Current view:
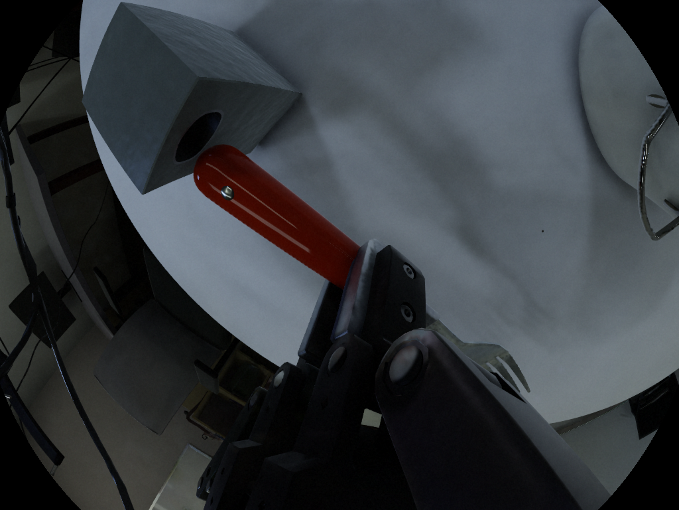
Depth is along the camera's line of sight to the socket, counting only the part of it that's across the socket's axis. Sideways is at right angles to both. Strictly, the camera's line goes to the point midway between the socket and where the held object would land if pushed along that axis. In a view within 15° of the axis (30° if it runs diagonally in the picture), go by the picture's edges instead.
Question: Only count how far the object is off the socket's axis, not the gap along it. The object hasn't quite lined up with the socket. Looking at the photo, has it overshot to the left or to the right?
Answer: It has overshot to the left.
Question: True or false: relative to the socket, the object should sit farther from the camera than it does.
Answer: False
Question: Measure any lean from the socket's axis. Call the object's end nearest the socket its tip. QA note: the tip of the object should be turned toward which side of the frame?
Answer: Right
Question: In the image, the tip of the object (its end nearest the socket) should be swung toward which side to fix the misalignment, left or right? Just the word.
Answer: right
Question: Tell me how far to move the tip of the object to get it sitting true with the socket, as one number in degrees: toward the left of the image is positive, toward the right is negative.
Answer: -11°
